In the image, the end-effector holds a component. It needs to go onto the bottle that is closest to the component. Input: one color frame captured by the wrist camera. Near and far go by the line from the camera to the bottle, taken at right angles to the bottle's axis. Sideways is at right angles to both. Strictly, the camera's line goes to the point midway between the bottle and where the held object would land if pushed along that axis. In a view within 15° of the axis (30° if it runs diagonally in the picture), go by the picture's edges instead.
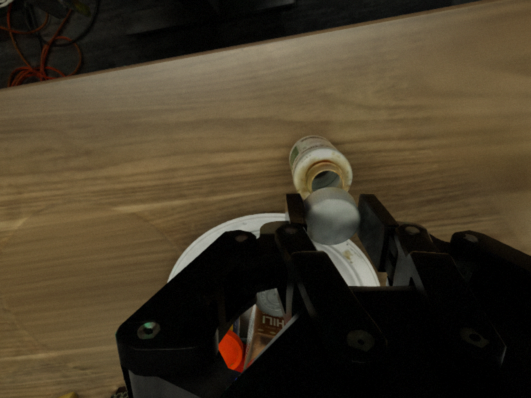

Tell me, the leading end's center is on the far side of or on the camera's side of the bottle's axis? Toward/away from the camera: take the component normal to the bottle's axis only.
Camera's side

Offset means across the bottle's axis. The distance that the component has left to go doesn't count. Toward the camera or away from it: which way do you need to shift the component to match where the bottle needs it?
Away

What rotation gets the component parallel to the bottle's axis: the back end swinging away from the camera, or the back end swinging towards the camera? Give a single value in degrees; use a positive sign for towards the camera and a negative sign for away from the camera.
11
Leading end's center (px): (327, 211)
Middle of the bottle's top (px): (327, 185)
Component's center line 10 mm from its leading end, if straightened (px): (330, 218)
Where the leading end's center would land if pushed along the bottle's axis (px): (315, 182)
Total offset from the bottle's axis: 7.8 mm
